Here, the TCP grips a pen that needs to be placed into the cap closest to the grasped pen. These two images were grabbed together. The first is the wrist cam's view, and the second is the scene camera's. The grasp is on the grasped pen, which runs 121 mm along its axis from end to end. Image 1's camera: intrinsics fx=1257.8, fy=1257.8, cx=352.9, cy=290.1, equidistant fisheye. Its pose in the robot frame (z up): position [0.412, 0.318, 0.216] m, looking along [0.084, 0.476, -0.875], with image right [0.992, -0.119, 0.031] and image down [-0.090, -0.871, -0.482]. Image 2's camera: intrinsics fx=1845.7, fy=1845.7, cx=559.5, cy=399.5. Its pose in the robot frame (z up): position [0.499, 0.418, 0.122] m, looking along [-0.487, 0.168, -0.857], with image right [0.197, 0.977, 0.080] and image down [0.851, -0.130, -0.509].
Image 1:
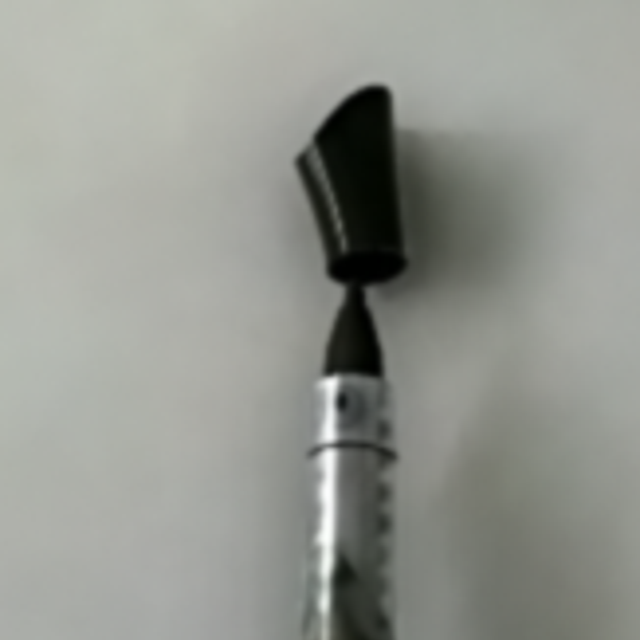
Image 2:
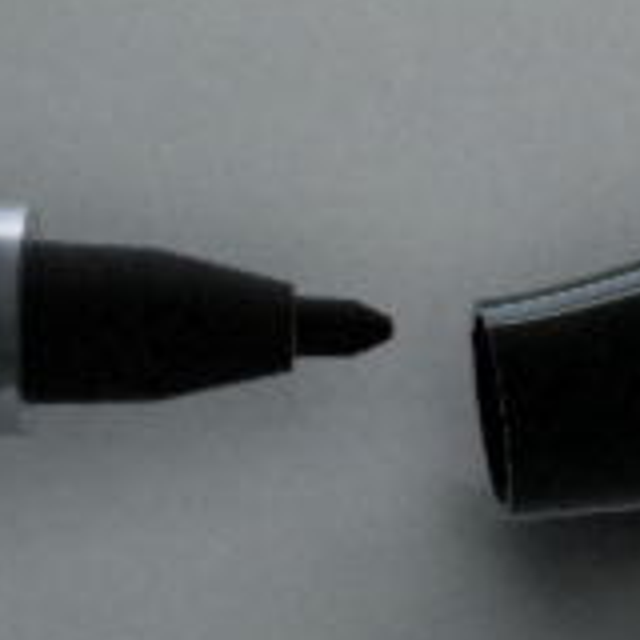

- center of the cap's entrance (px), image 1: (367, 266)
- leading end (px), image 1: (354, 279)
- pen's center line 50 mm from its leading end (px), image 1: (350, 537)
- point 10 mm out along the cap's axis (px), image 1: (373, 313)
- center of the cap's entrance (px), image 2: (490, 410)
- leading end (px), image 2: (394, 328)
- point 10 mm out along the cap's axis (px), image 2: (349, 429)
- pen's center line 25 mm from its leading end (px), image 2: (13, 321)
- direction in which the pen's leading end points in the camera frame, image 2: [0.99, 0.01, 0.15]
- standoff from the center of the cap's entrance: 6 mm
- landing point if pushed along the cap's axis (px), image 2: (485, 317)
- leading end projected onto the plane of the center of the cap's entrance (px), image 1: (350, 250)
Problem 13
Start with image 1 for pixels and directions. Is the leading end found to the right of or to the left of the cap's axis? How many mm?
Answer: left, 3 mm
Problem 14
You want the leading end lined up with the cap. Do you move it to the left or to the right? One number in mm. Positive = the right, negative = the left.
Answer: 3
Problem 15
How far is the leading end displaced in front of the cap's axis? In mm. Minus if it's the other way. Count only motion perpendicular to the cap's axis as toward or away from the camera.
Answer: 7
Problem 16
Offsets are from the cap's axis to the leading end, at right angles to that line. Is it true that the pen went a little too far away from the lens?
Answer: No
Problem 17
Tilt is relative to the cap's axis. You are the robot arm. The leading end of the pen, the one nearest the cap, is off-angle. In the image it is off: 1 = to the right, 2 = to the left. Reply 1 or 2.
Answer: 1
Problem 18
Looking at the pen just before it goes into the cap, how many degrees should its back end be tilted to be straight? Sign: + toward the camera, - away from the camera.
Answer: -5°
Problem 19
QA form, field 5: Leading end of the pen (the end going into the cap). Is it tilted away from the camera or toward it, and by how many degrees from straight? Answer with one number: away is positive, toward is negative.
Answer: 5°
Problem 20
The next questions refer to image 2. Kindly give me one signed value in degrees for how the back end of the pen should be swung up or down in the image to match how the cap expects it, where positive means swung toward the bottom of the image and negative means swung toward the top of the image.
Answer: +8°
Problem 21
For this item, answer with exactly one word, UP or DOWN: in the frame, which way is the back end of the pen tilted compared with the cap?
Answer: UP
